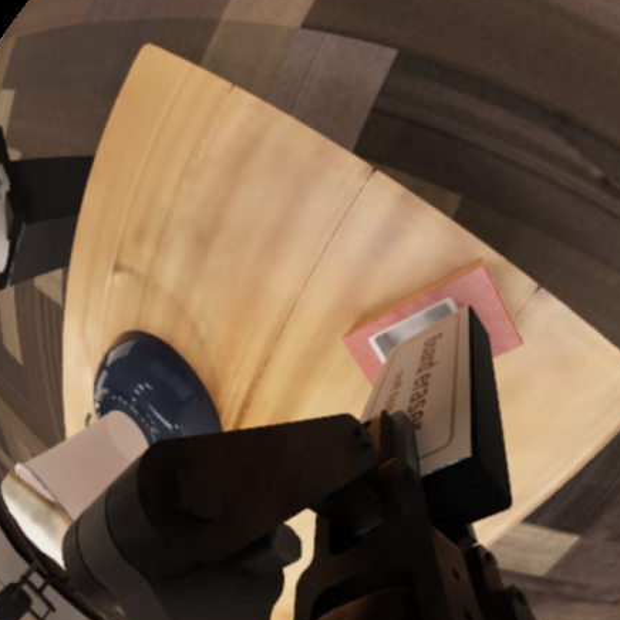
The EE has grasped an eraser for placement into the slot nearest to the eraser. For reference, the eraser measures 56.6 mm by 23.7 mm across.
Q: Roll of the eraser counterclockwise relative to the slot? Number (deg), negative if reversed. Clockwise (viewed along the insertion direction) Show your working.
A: Across its leading end, its midline runs from [400, 363] to [479, 319]
Matched to the slot, that would run from [399, 361] to [481, 322]
So it's rolled about 4° counterclockwise
Final answer: 4

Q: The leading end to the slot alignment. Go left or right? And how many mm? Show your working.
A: Leading end at [439, 342], slot at [417, 335]
Gap along the axis ≈ 30.6 mm
Pushed straight in, it lands at [442, 325]
Its miss has a component of 21.2 px right
Scale that way ≈ 1.47 px/mm
Offset = 21.2 / 1.47 = 14.4 mm
Final answer: Left, 14.4 mm

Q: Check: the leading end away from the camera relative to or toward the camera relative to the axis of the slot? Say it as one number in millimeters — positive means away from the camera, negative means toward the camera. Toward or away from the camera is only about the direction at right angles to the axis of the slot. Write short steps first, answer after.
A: Leading end at [439, 342], slot at [417, 335]
Gap along the axis ≈ 30.6 mm
Pushed straight in, it lands at [442, 325]
Its miss has a component of 16.0 px toward the camera
Scale that way ≈ 1.39 px/mm
Offset = 16.0 / 1.39 = 11.5 mm
Final answer: -11.5
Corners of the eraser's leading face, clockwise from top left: [389, 348], [469, 302], [489, 335], [411, 378]
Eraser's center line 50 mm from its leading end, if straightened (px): [431, 379]
